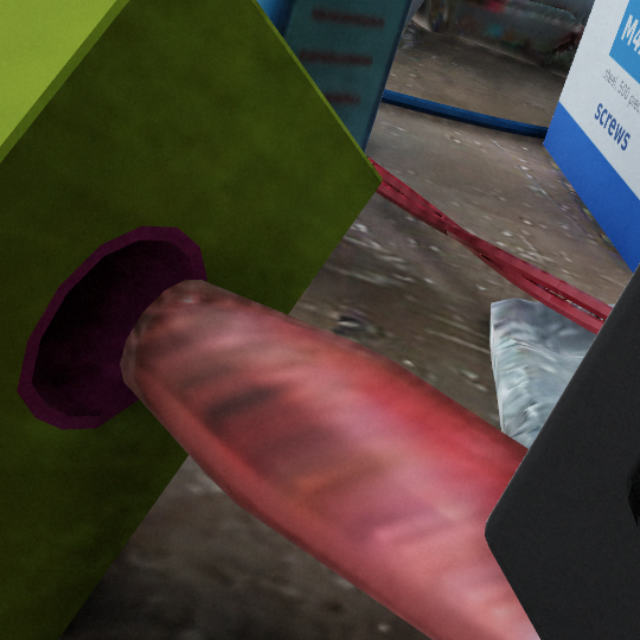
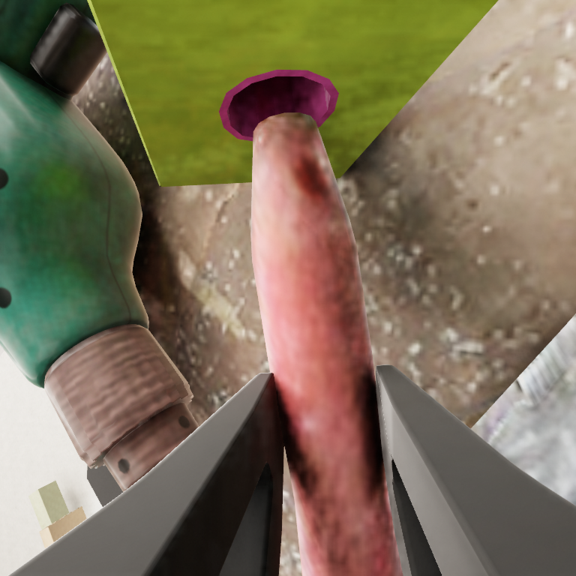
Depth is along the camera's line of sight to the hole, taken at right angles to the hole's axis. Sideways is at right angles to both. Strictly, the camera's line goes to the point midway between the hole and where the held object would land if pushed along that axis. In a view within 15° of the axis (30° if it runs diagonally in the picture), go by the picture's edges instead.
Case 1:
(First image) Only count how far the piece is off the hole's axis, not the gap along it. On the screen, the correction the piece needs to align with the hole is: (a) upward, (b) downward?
(b) downward
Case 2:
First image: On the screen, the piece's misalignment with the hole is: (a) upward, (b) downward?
(a) upward
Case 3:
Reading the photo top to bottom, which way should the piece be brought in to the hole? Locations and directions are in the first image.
Toward the bottom
